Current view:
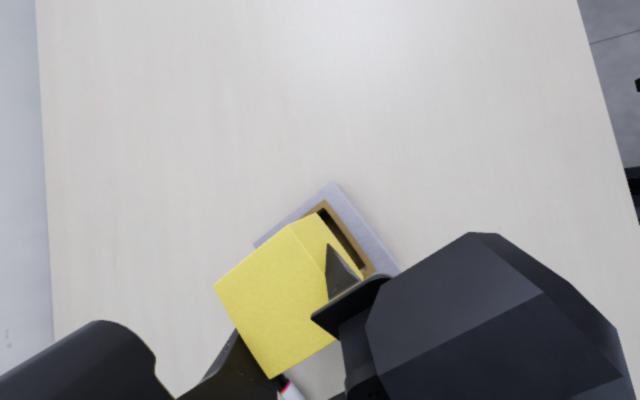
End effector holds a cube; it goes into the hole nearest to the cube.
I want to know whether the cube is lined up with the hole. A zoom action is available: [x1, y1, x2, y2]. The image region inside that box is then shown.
[200, 170, 420, 390]
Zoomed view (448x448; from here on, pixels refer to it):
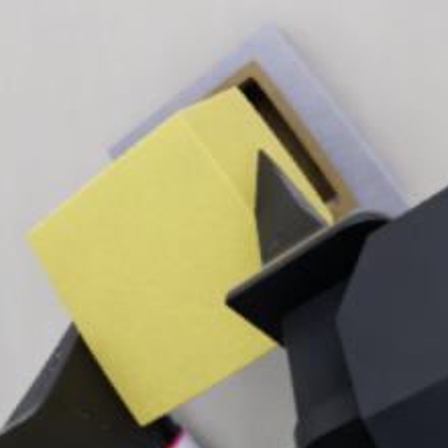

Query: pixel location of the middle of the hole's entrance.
(237, 179)

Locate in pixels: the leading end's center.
(222, 194)

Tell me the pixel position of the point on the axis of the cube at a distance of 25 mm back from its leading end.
(202, 221)

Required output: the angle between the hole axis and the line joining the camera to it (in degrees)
21

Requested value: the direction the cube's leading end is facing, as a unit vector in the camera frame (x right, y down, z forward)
[0.22, -0.06, 0.97]

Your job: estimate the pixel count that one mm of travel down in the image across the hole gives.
2.4

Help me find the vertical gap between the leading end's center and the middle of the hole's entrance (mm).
15

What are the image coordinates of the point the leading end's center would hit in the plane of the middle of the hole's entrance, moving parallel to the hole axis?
(233, 185)

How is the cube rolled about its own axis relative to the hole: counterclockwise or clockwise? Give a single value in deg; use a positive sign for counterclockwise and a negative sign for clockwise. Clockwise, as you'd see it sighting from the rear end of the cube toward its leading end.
0

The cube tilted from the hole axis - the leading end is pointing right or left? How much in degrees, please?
2° left

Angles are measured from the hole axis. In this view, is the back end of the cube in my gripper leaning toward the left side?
No

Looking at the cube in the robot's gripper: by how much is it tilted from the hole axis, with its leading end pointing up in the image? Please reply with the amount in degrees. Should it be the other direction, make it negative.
6

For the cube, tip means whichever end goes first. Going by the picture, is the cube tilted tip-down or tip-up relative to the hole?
tip-up

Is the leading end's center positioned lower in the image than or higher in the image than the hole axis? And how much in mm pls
3 mm lower
